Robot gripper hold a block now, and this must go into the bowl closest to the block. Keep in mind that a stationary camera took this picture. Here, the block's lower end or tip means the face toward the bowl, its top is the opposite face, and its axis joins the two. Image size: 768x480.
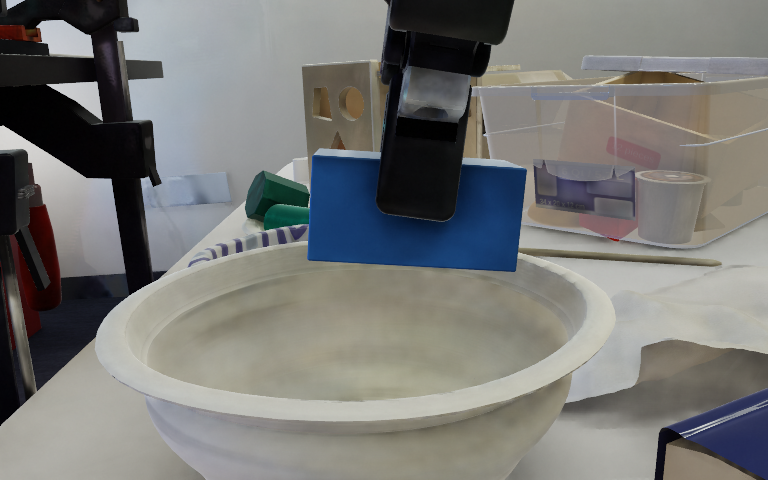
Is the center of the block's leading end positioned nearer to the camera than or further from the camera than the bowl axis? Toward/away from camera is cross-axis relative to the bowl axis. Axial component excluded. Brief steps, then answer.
Lower end at (408, 255), bowl at (357, 297)
Gap along the axis ≈ 14.1 mm
Pushed straight in, it lands at (410, 299)
Its miss has a component of 4.7 px nearer to the camera
Scale that way ≈ 1.04 px/mm
Offset = 4.7 / 1.04 = 4.5 mm
=> nearer
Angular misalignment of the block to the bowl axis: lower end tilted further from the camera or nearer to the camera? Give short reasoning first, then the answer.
Lower end at (408, 255)
10 mm back along its center line: (411, 223)
If it were straight, that would be at (407, 223)
The difference has a component of 0.3 px further from the camera
At about 0.74 px/mm, that's 0.3 / 0.74 = 0.4 mm
Its top leans asin(0.4 / 10) = 2° that way, so its lower end points nearer to the camera
=> nearer
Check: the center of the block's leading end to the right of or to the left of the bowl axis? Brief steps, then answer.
Lower end at (408, 255), bowl at (357, 297)
Gap along the axis ≈ 14.1 mm
Pushed straight in, it lands at (410, 299)
Its miss has a component of 52.2 px to the right
Scale that way ≈ 3.18 px/mm
Offset = 52.2 / 3.18 = 16.4 mm
=> right
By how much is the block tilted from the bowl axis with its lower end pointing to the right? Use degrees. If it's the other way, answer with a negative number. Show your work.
Lower end at (408, 255)
10 mm back along its center line: (411, 223)
If it were straight, that would be at (407, 223)
The difference has a component of 3.6 px to the right
At about 3.3 px/mm, that's 3.6 / 3.3 = 1.1 mm
Its top leans asin(1.1 / 10) = 6° that way, so its lower end points to the left
=> -6
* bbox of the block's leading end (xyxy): [306, 240, 516, 272]
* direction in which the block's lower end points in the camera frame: [-0.07, 0.98, 0.20]
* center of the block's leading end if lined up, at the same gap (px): (355, 254)
